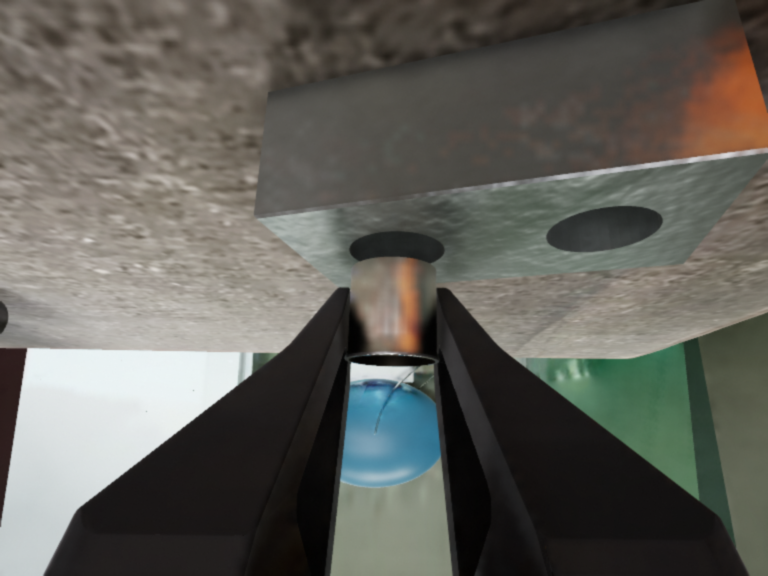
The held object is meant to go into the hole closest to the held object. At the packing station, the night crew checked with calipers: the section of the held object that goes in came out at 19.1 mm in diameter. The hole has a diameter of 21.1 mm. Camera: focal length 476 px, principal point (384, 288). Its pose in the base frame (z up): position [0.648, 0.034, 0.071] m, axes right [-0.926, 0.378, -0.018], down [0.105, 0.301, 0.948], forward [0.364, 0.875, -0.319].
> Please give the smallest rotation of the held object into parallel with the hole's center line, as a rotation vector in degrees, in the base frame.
[2, -1, 0]

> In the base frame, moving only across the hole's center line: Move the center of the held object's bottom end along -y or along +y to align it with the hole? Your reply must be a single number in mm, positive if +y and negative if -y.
-2.6

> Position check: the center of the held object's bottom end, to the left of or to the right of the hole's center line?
Left

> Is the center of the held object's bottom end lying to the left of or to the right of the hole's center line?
Left

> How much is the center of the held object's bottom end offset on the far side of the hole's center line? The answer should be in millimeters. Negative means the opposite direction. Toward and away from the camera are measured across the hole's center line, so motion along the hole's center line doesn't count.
3.1

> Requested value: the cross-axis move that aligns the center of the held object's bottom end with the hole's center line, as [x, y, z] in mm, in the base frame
[-1.7, -2.6, 0.0]

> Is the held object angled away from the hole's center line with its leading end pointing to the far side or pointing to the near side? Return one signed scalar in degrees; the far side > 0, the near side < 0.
-3

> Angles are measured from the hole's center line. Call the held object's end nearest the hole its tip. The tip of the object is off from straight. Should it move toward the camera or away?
away

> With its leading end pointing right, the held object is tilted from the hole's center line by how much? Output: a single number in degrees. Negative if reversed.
0
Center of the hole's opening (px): (396, 251)
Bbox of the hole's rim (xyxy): [349, 231, 444, 268]
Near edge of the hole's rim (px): (397, 231)
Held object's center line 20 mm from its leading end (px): (392, 359)
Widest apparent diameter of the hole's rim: 95 px
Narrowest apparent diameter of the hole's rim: 37 px
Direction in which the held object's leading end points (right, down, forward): [0.03, -0.96, 0.27]
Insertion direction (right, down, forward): [0.02, -0.95, 0.32]
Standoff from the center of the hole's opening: 3.3 mm
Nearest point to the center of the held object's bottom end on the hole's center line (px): (396, 265)
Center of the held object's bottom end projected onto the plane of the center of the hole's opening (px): (394, 256)
